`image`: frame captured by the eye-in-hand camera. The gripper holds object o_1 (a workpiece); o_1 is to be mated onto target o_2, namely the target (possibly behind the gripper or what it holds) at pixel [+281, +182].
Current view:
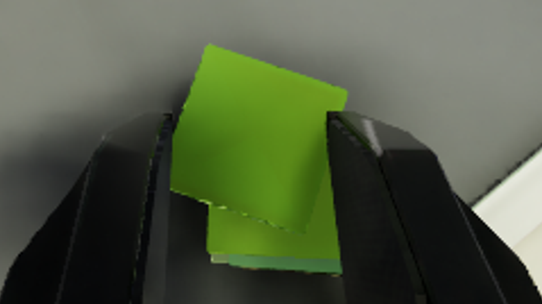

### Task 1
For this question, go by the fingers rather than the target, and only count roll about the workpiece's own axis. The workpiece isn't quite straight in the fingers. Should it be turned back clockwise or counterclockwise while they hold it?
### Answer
It should be turned back counterclockwise, 17 degrees.
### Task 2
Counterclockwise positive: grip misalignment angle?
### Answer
-17°
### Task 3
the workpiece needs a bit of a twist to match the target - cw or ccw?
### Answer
ccw
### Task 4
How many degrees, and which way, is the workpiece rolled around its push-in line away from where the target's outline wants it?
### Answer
16° clockwise.
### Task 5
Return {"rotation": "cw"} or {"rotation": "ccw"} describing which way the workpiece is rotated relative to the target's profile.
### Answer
{"rotation": "cw"}
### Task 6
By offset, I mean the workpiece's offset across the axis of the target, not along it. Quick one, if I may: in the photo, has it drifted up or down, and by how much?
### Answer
Up, 7.0 mm
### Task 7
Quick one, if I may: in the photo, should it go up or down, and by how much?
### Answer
Down, 7.0 mm
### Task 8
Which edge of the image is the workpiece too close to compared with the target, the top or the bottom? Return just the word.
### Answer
top
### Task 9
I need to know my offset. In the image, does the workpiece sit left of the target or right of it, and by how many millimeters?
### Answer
Left of it, 5.0 mm
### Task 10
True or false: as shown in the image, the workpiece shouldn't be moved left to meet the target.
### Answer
True
